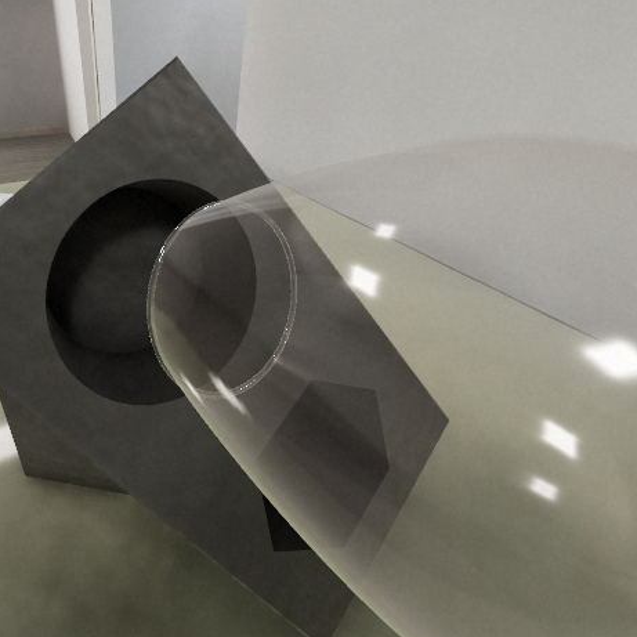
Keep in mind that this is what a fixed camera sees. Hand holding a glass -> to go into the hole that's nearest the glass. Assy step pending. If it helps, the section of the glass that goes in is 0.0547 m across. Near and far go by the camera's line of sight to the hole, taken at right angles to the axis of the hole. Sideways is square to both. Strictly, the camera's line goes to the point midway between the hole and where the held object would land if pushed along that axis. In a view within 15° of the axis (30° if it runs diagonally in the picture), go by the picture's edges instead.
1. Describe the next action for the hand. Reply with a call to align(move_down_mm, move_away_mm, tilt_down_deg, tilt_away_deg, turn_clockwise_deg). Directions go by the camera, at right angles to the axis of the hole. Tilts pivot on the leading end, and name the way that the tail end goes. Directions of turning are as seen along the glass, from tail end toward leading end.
align(6.2, -11.9, 6, -7, 0)
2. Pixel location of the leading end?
(229, 295)
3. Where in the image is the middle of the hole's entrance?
(163, 290)
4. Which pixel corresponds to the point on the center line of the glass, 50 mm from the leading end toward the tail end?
(561, 388)
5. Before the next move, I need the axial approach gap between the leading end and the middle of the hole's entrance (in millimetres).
9 mm
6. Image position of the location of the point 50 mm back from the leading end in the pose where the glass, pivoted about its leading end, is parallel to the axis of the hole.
(527, 426)
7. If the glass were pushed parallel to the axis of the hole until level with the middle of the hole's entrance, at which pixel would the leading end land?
(210, 287)
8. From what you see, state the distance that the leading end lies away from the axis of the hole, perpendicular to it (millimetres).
13 mm
